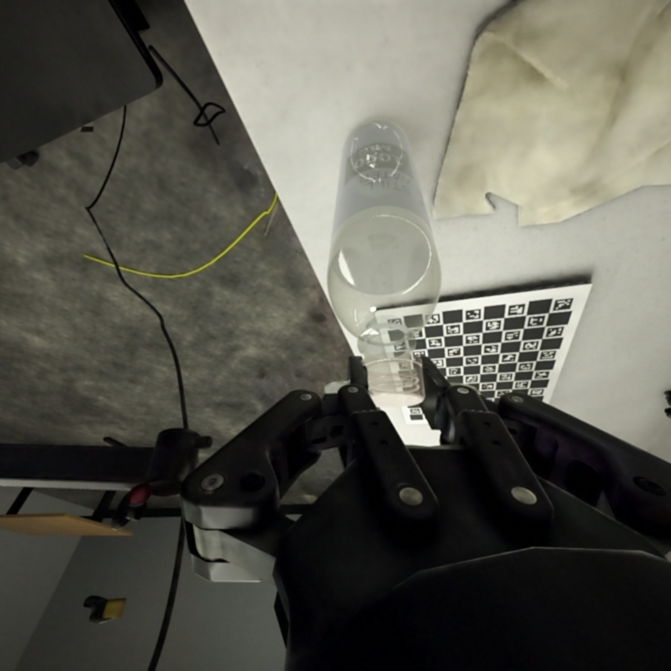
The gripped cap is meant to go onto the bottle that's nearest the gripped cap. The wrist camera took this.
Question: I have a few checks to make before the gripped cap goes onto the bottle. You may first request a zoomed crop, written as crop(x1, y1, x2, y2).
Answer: crop(310, 300, 440, 430)
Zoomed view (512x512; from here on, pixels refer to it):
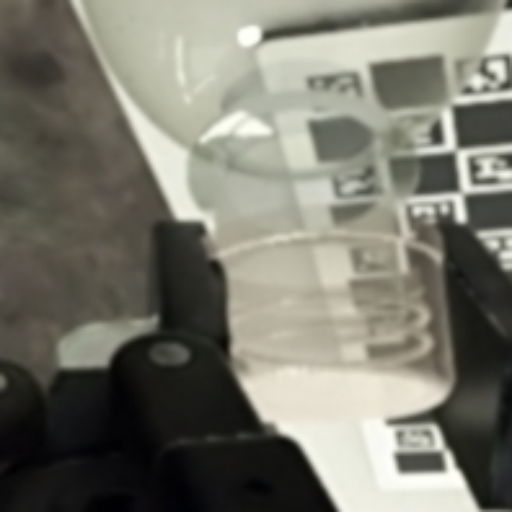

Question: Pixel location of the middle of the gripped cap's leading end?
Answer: [317, 248]

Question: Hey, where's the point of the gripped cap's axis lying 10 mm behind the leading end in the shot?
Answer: [322, 324]

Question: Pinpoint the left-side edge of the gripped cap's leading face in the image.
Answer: [197, 254]

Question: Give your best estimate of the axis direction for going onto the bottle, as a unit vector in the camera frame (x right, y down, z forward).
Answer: [0.06, -0.75, 0.66]

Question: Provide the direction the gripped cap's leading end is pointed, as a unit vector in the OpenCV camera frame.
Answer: [0.01, -0.91, 0.42]

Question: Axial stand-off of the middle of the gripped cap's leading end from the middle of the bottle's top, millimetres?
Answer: 11.1 mm

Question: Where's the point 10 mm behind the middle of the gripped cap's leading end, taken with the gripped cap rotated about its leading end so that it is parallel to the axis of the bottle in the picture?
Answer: [321, 314]

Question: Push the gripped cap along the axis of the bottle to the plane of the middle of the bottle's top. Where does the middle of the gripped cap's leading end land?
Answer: [313, 182]

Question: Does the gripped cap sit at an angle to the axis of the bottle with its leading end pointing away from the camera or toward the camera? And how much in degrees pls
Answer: 17° toward

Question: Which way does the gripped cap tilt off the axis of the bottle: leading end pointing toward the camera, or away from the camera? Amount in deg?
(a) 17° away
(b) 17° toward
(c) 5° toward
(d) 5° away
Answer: b
